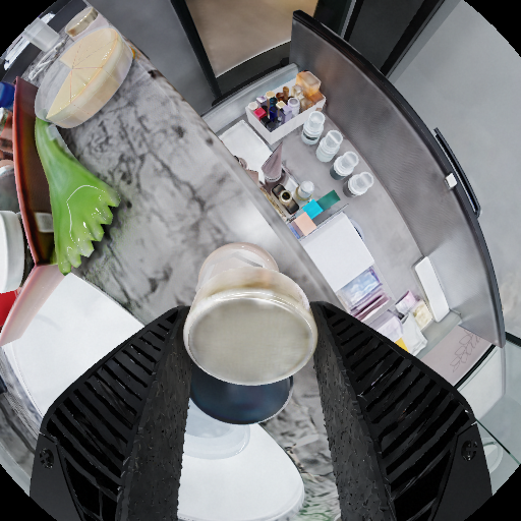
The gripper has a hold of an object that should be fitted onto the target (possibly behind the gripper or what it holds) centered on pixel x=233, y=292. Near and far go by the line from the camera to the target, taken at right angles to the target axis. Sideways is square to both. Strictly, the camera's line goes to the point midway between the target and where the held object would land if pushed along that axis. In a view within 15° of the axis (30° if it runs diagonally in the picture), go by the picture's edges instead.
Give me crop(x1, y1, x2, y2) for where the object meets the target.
crop(170, 190, 400, 420)
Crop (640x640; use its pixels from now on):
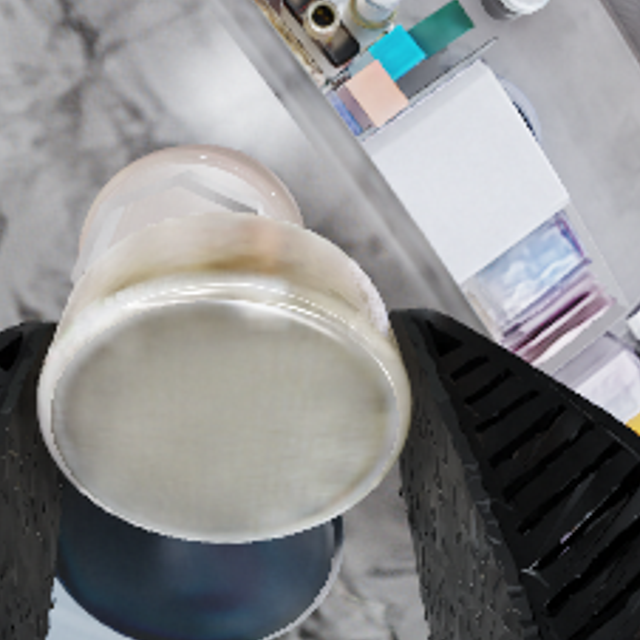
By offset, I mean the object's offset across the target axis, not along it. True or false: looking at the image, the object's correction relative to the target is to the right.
False
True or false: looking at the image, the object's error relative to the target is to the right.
True
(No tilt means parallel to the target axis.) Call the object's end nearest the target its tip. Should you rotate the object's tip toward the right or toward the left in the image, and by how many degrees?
Toward the right, 12°
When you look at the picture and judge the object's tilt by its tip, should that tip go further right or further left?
The tip should go further right.
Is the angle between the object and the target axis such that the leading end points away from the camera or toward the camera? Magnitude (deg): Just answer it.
Toward, 16°
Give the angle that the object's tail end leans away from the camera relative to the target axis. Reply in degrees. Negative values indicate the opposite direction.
16
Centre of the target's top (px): (175, 284)
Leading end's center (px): (225, 352)
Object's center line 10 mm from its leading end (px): (224, 419)
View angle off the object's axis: 39°
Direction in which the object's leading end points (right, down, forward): [-0.03, -0.42, 0.91]
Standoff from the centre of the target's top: 16.8 mm
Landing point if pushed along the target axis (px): (237, 309)
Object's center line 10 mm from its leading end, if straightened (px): (215, 389)
